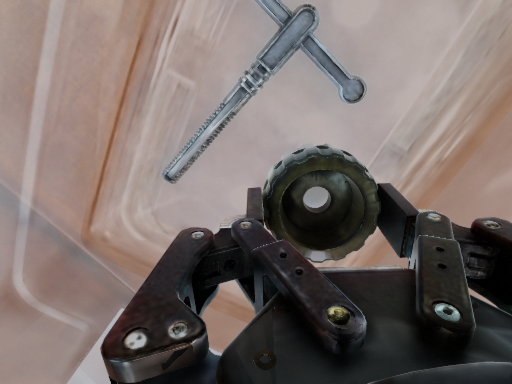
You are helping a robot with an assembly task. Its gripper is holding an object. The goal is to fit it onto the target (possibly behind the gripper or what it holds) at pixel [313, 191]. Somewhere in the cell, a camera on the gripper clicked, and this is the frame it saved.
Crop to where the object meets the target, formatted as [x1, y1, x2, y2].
[240, 130, 390, 280]
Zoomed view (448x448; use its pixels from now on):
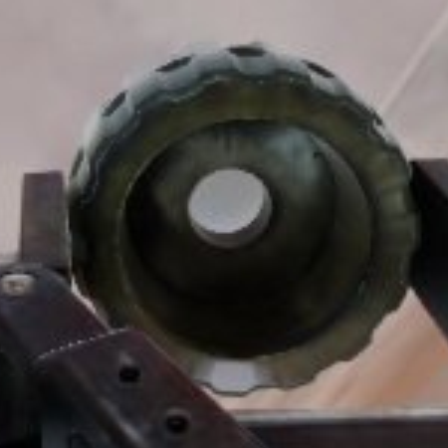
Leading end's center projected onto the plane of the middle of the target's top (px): (220, 181)
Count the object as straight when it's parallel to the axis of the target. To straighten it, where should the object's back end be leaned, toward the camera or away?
It should be leaned away from the camera.
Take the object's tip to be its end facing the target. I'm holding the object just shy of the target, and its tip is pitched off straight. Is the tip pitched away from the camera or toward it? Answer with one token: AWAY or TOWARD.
AWAY
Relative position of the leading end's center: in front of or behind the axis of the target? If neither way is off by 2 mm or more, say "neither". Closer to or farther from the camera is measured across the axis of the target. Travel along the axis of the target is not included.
neither
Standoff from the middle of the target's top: 7 mm
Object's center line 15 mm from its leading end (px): (233, 216)
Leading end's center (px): (224, 194)
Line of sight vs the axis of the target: 23 degrees
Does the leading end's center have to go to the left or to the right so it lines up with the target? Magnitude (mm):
0 mm
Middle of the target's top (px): (218, 182)
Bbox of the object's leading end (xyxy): [69, 38, 383, 336]
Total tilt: 7 degrees
